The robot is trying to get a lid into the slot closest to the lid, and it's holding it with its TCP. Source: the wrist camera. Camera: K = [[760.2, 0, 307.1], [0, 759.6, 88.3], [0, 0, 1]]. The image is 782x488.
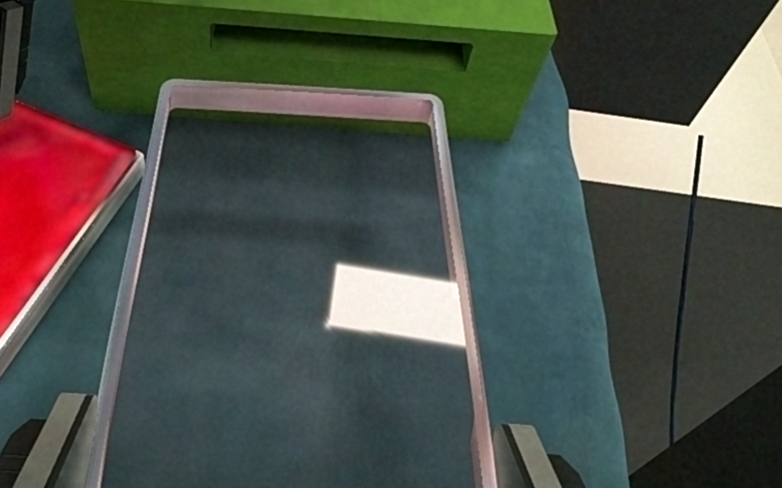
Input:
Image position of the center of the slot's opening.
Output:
(340, 47)

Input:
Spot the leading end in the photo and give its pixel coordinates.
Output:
(301, 97)

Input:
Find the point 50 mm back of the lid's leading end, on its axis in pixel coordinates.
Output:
(297, 243)

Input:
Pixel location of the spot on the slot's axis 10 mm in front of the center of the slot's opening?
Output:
(340, 70)

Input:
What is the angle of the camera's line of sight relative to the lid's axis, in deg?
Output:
48 degrees

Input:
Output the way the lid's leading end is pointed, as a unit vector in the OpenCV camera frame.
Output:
[0.02, -0.74, 0.67]

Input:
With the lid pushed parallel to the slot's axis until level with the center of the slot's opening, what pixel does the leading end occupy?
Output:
(304, 45)

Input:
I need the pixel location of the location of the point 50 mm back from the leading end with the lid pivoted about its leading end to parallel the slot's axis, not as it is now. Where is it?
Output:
(293, 244)

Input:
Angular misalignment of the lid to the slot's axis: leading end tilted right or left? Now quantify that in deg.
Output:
left, 1 degree

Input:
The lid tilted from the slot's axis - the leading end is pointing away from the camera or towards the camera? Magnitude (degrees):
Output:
0 degrees

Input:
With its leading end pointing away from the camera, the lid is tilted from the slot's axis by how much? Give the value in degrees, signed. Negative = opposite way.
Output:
0

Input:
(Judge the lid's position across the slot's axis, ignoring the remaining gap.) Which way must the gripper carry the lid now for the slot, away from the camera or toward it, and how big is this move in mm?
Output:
Away from the camera, 1 mm.

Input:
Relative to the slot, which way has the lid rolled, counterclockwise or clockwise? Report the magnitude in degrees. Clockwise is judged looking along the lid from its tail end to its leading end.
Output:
0 degrees
